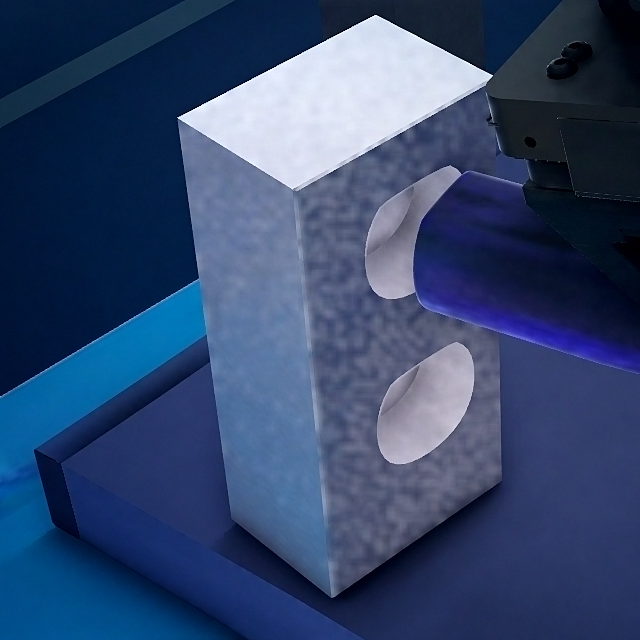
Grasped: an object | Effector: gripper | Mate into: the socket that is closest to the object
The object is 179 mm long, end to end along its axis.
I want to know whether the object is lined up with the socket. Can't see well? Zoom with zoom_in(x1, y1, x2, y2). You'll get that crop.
zoom_in(270, 30, 640, 400)
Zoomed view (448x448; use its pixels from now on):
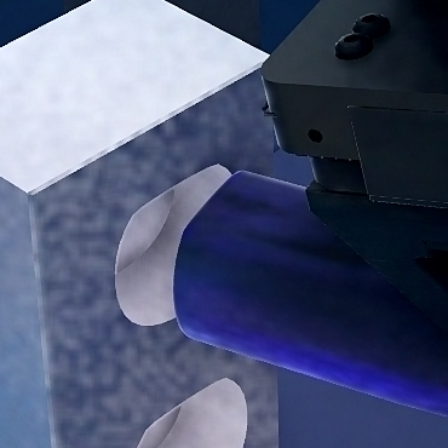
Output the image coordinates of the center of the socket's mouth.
(179, 245)
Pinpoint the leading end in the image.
(212, 253)
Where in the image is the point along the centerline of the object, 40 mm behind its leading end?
(400, 308)
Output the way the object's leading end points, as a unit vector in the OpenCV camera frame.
[-0.85, -0.27, 0.46]
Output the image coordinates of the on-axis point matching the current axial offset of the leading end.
(201, 258)
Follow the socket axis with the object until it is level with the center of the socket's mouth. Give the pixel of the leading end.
(190, 240)
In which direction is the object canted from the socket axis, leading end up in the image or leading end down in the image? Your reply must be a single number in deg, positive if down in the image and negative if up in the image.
13
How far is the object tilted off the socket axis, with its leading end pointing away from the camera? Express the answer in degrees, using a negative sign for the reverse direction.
-11
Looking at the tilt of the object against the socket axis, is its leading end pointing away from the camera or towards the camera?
towards
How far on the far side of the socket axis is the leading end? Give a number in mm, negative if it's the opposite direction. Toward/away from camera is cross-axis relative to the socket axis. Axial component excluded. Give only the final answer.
2.3
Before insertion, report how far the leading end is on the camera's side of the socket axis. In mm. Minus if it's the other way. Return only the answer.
-2.3
